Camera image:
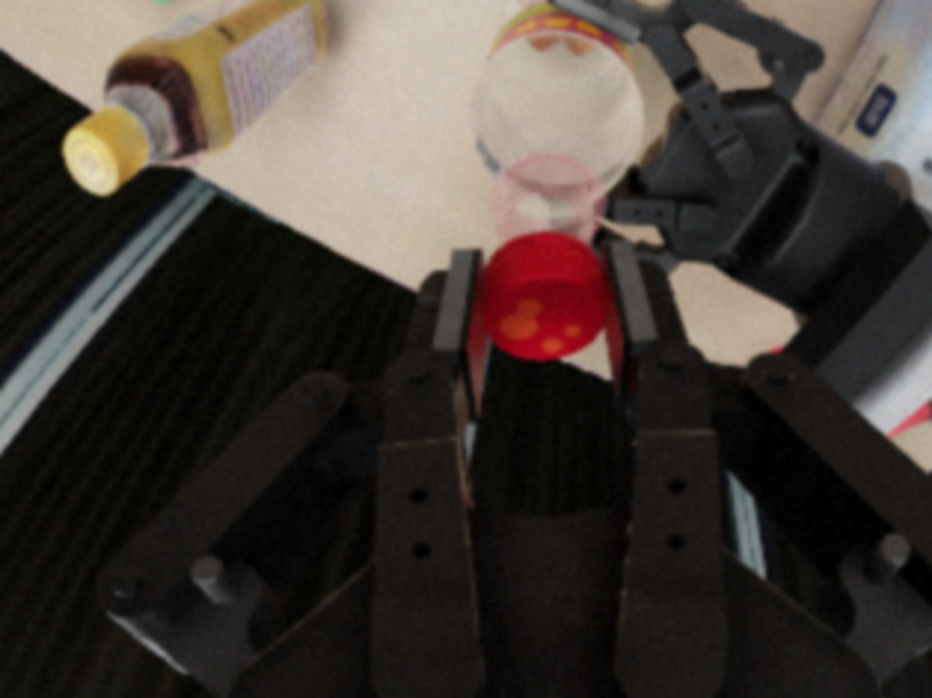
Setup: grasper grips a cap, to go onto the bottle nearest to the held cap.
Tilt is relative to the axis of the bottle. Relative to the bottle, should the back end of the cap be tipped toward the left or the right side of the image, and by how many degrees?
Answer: Toward the left side, 5 degrees
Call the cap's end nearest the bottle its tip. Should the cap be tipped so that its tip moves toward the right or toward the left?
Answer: Its tip should move toward the right.
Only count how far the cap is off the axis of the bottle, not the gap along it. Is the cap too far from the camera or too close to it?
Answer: Too far from the camera, by 6 mm.
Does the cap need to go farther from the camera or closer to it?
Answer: Closer to the camera, by 6 mm.
